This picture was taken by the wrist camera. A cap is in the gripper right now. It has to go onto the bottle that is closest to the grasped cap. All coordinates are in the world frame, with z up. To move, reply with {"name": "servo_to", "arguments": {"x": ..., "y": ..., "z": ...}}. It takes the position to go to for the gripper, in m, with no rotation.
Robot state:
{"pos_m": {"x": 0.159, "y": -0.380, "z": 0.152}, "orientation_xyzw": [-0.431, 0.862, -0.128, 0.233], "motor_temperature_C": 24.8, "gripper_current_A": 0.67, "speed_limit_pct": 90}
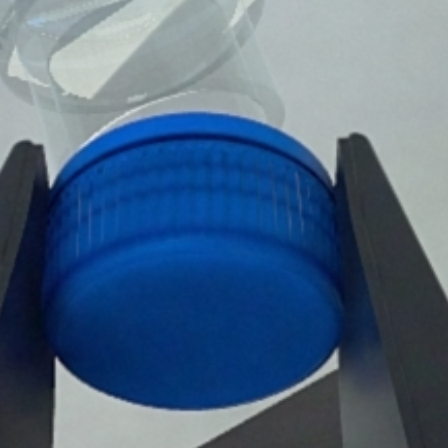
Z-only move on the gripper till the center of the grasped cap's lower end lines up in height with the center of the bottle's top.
{"name": "servo_to", "arguments": {"x": 0.159, "y": -0.380, "z": 0.145}}
